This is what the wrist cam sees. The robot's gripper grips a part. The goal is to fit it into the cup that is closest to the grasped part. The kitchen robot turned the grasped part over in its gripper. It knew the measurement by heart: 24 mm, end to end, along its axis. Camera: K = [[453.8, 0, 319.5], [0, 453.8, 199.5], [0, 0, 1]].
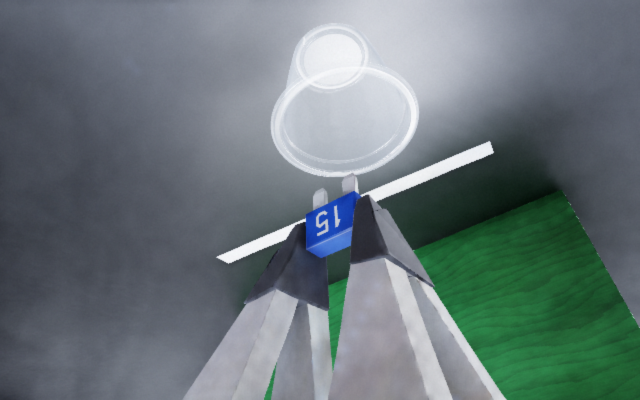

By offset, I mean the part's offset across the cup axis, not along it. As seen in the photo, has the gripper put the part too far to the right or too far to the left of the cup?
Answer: It has put it too far to the left.
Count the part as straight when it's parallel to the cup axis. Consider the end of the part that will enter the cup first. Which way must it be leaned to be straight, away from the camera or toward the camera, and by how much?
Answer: Away from the camera, 2°
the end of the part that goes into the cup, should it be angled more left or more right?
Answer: left
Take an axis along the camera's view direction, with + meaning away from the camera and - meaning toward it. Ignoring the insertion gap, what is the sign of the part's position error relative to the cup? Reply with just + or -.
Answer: +
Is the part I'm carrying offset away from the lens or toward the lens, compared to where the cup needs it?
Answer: It's offset away from the lens.
